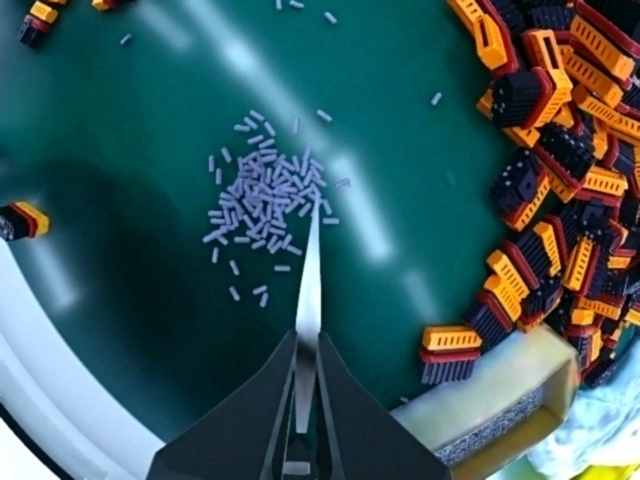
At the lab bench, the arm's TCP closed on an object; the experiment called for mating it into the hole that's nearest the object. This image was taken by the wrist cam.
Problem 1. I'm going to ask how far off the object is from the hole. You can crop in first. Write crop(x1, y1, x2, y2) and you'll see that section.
crop(260, 380, 360, 480)
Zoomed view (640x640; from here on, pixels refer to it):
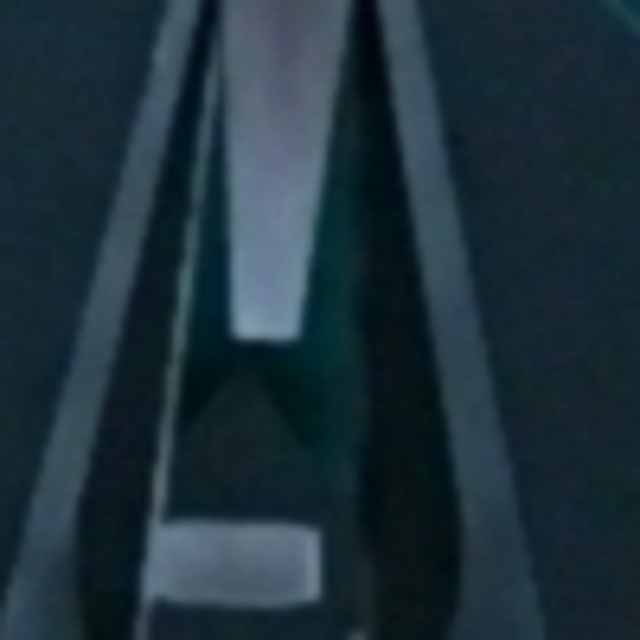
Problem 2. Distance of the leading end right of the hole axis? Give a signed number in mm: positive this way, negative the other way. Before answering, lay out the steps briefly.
Leading end at [265, 332], hole at [234, 562]
Gap along the axis ≈ 32.1 mm
Pushed straight in, it lands at [273, 526]
Its miss has a component of 41.1 px right
Scale that way ≈ 10.82 px/mm
Offset = 41.1 / 10.82 = 3.8 mm
=> 3.8
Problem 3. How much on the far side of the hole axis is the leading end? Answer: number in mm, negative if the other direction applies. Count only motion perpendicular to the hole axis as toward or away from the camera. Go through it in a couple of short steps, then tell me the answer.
Leading end at [265, 332], hole at [234, 562]
Gap along the axis ≈ 32.1 mm
Pushed straight in, it lands at [273, 526]
Its miss has a component of 34.9 px farther from the camera
Scale that way ≈ 8.25 px/mm
Offset = 34.9 / 8.25 = 4.2 mm
=> 4.2
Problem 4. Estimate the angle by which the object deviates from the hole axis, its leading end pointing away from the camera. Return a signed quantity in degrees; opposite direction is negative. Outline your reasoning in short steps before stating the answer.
If it were straight, the object would be seen about 39° from end-on
It's seen about 34° from end-on
Its tail end leans 39 - 34 = 5° closer to the camera, so its leading end points farther from the camera
=> 5
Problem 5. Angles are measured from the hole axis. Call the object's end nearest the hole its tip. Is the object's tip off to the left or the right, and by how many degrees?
The left, 3°
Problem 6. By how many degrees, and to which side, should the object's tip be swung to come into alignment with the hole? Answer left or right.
3 degrees, right
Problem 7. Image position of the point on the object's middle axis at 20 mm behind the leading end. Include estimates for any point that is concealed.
[273, 194]
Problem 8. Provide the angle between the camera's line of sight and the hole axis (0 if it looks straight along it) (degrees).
32
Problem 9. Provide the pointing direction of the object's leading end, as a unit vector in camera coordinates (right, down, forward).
[-0.07, 0.95, 0.30]
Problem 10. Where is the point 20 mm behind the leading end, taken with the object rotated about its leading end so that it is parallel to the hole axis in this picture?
[259, 177]
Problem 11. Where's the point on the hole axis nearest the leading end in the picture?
[220, 371]
